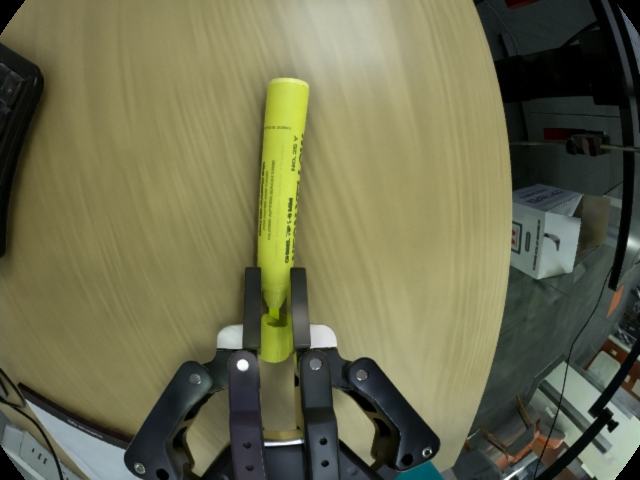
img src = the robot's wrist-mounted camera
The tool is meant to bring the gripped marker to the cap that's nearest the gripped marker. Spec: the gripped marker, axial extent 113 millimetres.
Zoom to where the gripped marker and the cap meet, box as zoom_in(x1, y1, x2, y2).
zoom_in(240, 250, 340, 350)
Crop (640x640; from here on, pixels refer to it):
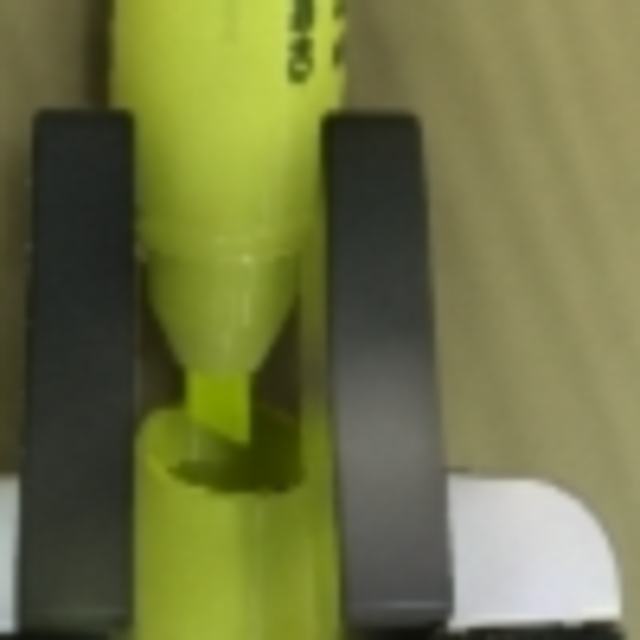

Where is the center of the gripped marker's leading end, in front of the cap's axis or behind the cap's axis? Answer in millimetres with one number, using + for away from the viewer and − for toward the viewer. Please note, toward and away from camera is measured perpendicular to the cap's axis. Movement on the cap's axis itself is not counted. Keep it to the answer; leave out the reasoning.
-0.1

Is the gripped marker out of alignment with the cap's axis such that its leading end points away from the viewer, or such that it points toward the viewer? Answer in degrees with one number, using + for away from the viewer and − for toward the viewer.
0

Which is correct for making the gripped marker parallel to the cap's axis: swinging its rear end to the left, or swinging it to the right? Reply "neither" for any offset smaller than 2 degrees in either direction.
Right
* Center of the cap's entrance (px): (227,445)
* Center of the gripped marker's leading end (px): (229,436)
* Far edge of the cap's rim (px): (231,402)
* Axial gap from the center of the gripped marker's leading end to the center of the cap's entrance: 1.0 mm
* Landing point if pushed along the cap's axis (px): (228,446)
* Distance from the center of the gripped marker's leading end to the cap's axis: 0.1 mm
